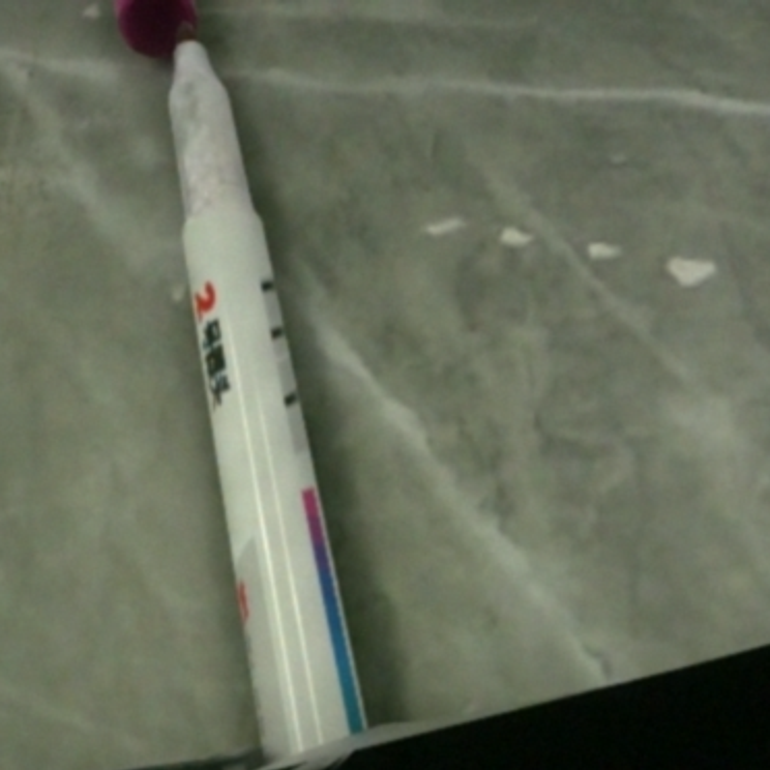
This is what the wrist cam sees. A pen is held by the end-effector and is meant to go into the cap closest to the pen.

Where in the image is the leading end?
x=184, y=25

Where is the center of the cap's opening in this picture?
x=158, y=24

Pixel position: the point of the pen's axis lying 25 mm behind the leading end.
x=210, y=167

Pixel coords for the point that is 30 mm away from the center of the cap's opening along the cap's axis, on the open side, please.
x=192, y=203

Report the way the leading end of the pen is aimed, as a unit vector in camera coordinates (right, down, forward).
[-0.19, -0.93, 0.31]

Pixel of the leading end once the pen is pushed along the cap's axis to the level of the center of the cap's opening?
x=183, y=20

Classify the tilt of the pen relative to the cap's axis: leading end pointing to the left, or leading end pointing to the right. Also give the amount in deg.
1° right

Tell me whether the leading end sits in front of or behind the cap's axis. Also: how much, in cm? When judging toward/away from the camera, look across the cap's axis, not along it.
0.01 cm in front

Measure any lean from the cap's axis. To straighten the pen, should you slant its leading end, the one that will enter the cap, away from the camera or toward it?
toward

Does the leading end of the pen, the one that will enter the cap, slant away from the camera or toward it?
away

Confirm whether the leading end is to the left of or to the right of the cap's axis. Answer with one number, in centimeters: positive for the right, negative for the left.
0.35
